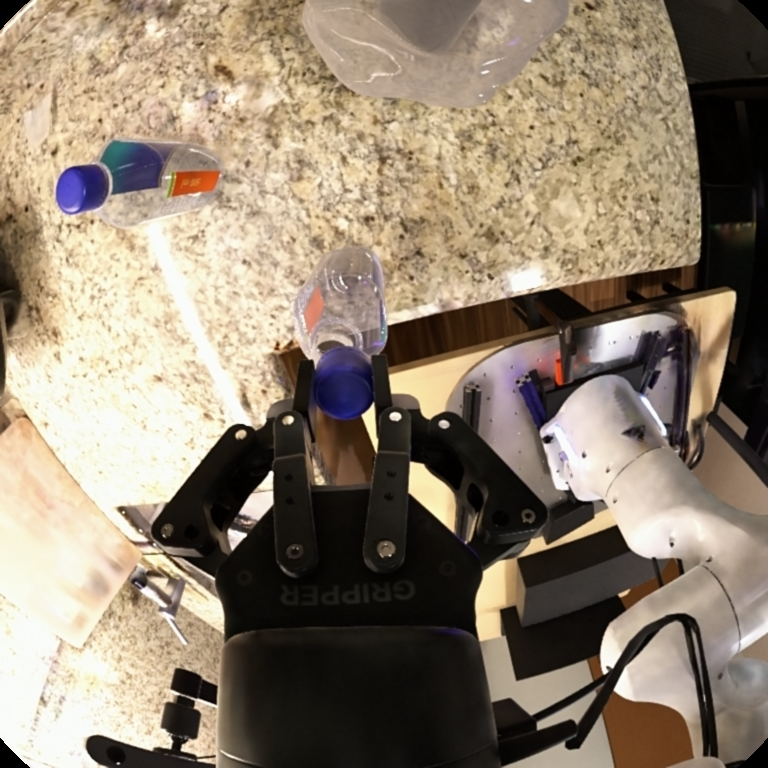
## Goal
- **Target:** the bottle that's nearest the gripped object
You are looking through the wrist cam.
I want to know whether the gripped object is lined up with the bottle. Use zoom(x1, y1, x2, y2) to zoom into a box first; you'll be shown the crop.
zoom(280, 300, 410, 430)
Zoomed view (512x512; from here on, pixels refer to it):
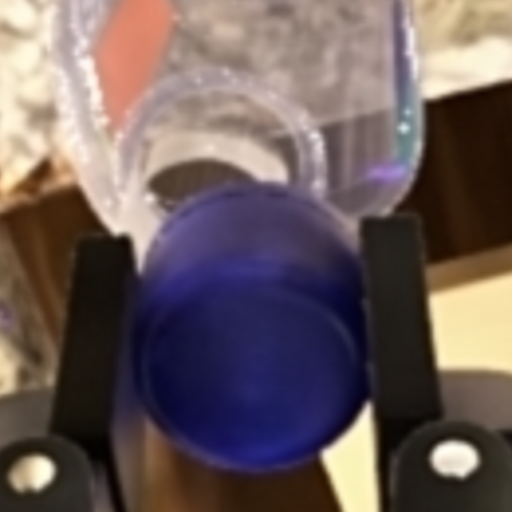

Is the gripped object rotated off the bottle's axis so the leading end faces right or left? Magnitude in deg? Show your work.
Leading end at (256, 285)
20 mm back along its center line: (254, 362)
If it were straight, that would be at (245, 369)
The difference has a component of 7.2 px right
At about 8.33 px/mm, that's 7.2 / 8.33 = 0.9 mm
Its tail end leans asin(0.9 / 20) = 3° that way, so its leading end points left
=> 3° left

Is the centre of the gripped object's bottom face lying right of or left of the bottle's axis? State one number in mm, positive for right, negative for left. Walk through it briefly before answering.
Leading end at (256, 285), bottle at (205, 227)
Gap along the axis ≈ 15.6 mm
Pushed straight on, it lands at (264, 230)
Its miss has a component of 58.0 px right
Scale that way ≈ 7.05 px/mm
Offset = 58.0 / 7.05 = 8.2 mm
=> +8.2

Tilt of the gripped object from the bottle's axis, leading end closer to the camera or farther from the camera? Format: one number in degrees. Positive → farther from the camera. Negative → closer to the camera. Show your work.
If it were straight, the gripped object would be seen about 30° from end-on
It's seen about 28° from end-on
Its tail end leans 30 - 28 = 2° closer to the camera, so its leading end points farther from the camera
=> +2
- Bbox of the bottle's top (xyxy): [118, 146, 294, 303]
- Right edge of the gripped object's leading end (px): (370, 303)
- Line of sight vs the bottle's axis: 28°
